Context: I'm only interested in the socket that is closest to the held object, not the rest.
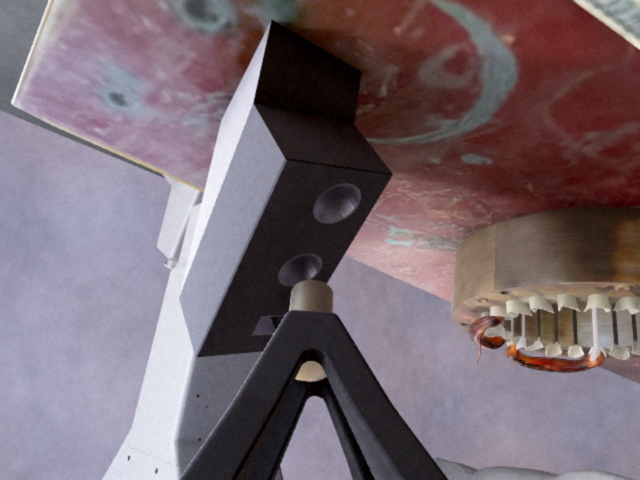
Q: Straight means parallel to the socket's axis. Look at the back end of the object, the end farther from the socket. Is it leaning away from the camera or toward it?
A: Toward it
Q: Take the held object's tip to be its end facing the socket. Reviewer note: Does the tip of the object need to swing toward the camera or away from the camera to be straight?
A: The tip needs to swing 10° toward the camera.
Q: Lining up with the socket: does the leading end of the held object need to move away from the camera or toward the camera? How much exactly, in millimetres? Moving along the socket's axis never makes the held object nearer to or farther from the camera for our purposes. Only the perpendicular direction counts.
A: Away, 2.1 mm
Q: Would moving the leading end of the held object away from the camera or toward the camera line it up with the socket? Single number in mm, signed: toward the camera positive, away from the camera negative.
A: -2.1
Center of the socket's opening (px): (300, 270)
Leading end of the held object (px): (312, 293)
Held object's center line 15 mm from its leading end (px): (309, 333)
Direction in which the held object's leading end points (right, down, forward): [0.05, -0.70, 0.71]
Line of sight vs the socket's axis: 54 degrees
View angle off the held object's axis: 51 degrees
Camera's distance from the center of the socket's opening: 17.0 cm
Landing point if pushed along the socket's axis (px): (299, 266)
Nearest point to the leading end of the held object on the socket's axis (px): (313, 296)
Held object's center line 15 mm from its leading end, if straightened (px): (331, 331)
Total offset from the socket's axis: 2.1 mm
